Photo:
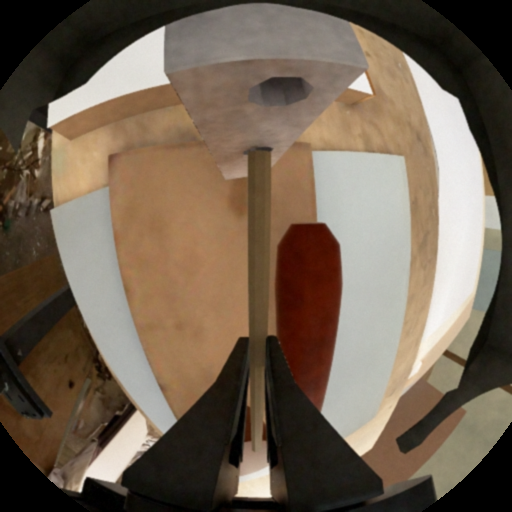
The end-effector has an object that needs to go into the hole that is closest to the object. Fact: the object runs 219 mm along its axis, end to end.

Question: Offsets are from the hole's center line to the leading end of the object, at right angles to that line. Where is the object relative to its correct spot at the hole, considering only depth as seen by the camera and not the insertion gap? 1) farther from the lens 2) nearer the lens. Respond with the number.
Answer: 2
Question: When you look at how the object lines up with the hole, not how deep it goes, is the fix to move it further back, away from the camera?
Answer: Yes
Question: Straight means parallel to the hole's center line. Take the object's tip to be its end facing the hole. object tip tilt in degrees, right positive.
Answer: 9
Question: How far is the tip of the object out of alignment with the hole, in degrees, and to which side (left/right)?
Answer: 9 degrees, right
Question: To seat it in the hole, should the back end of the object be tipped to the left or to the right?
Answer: right
